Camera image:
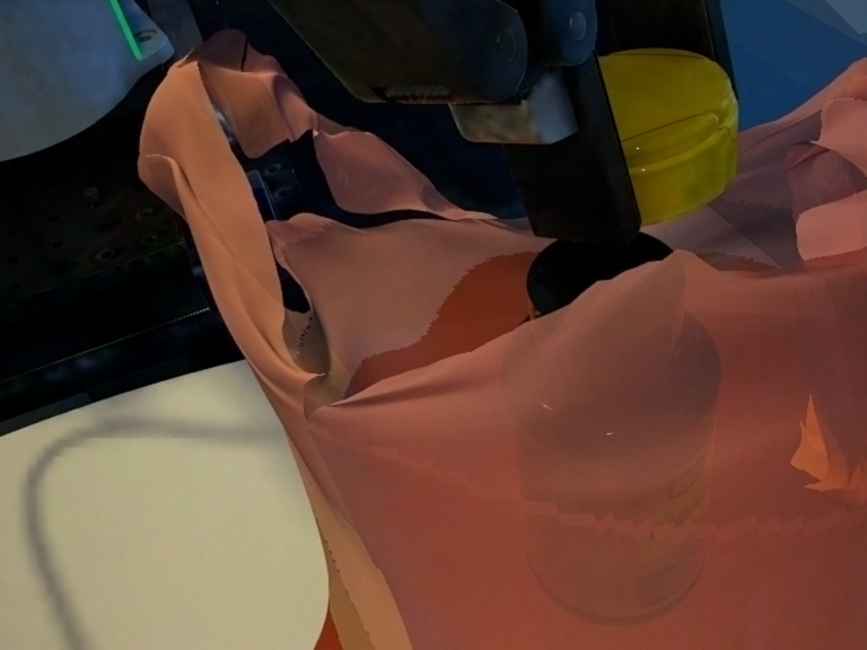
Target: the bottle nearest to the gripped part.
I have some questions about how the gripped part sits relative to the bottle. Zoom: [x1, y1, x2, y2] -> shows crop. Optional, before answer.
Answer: [437, 20, 867, 450]
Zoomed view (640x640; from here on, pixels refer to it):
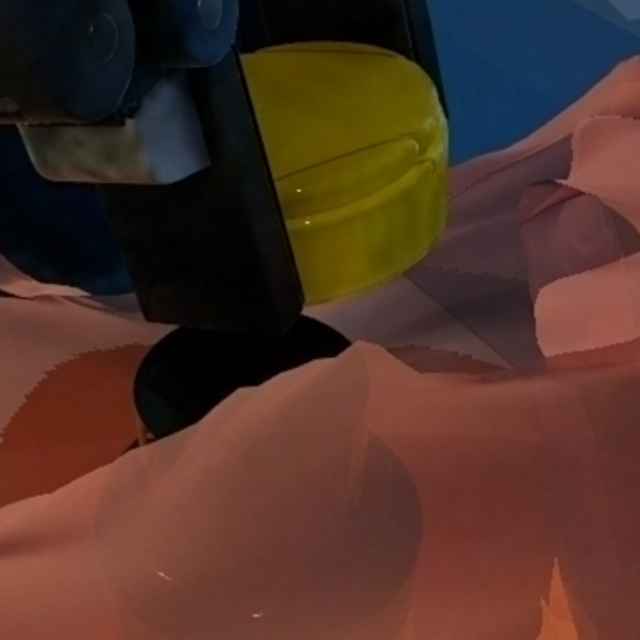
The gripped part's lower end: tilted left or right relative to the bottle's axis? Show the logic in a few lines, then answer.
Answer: Lower end at (297, 221)
10 mm back along its center line: (288, 158)
If it were straight, that would be at (296, 160)
The difference has a component of 8.4 px left
At about 7.69 px/mm, that's 8.4 / 7.69 = 1.1 mm
Its tail end leans asin(1.1 / 10) = 6° that way, so its lower end points right
Final answer: right
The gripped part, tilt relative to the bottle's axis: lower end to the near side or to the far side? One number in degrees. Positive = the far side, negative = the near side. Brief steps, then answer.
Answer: If it were straight, the gripped part would be seen about 53° from end-on
It's seen about 57° from end-on
Its tail end leans 57 - 53 = 4° to the far side, so its lower end points to the near side
Final answer: -4
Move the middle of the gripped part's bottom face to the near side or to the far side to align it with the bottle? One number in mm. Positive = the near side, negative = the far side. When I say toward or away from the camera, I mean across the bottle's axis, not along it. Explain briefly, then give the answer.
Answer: Lower end at (297, 221), bottle at (249, 383)
Gap along the axis ≈ 16.5 mm
Pushed straight on, it lands at (297, 312)
Its miss has a component of 69.7 px to the far side
Scale that way ≈ 4.7 px/mm
Offset = 69.7 / 4.7 = 14.8 mm
Final answer: 14.8
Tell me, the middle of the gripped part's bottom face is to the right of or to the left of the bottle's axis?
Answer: right
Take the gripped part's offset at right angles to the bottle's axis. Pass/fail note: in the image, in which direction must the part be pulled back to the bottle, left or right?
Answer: Left
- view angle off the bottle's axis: 47 deg
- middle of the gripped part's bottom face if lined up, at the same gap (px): (246, 292)
